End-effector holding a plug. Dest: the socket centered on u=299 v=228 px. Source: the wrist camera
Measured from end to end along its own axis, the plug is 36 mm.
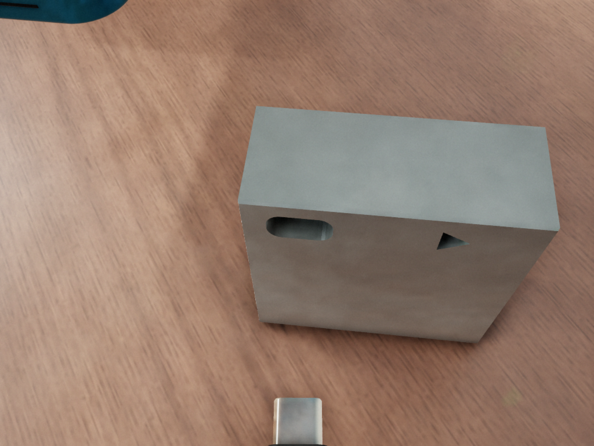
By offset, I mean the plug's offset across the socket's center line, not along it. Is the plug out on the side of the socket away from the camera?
Yes
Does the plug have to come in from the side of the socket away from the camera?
Yes
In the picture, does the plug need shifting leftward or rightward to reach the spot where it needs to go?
It needs shifting leftward.
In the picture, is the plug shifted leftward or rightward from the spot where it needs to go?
It's shifted rightward.
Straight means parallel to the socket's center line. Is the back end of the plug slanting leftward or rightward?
It slants rightward.
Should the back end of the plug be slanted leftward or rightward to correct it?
It should be slanted leftward.
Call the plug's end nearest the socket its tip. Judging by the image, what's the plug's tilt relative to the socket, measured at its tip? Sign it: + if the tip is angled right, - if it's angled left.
-6°
